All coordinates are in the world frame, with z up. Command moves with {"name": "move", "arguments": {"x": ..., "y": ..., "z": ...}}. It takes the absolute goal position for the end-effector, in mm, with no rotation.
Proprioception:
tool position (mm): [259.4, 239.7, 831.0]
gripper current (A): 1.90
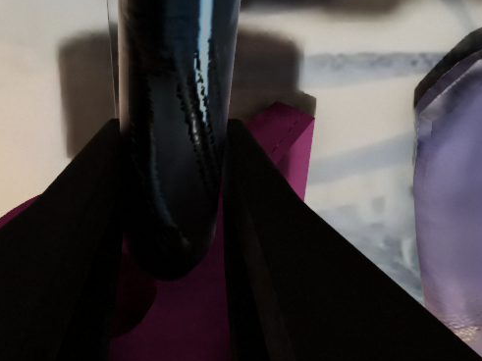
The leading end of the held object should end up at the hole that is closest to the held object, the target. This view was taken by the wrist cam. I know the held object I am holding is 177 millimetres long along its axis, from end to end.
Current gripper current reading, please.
1.90 A

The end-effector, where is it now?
[259.4, 239.7, 831.0]

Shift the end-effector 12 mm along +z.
{"name": "move", "arguments": {"x": 259.4, "y": 239.7, "z": 843.0}}
